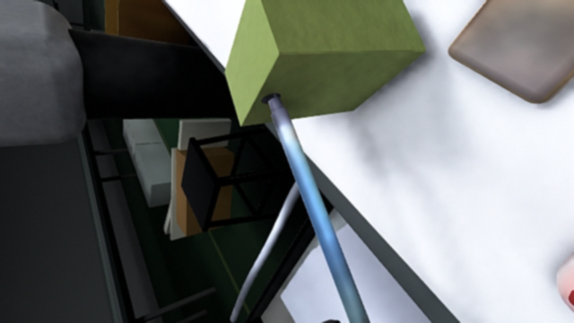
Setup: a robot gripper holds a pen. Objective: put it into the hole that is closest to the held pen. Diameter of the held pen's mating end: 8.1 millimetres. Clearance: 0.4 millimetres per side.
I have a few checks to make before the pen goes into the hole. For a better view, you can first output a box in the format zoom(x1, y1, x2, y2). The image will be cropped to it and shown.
zoom(220, 50, 330, 160)
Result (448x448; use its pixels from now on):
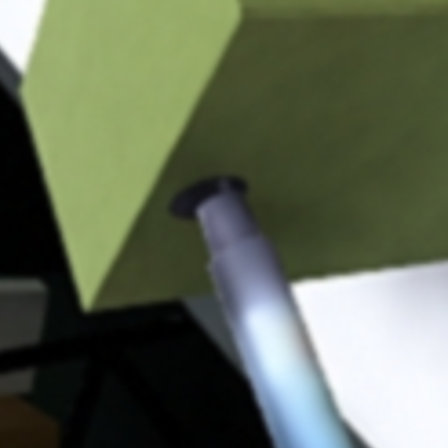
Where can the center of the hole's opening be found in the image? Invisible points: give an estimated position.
(208, 198)
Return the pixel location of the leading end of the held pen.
(221, 203)
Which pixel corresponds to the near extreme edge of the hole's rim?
(203, 182)
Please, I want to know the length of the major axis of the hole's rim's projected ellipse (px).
72 px
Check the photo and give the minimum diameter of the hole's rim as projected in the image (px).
32 px
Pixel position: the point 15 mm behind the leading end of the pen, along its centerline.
(266, 321)
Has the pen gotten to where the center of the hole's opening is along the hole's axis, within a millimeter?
No
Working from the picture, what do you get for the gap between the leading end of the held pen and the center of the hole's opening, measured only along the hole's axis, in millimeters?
3 mm
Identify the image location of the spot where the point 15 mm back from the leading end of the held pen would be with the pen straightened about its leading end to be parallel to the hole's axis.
(260, 322)
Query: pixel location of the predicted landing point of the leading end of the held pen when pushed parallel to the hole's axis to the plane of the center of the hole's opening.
(213, 179)
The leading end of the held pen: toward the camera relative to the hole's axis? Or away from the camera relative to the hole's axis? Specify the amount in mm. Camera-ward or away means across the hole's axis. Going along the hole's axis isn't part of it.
Toward, 4 mm
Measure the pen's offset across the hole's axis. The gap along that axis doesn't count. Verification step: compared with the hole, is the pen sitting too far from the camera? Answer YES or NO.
NO
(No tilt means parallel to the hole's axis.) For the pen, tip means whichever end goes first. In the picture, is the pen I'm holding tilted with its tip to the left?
Yes
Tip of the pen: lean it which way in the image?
Right
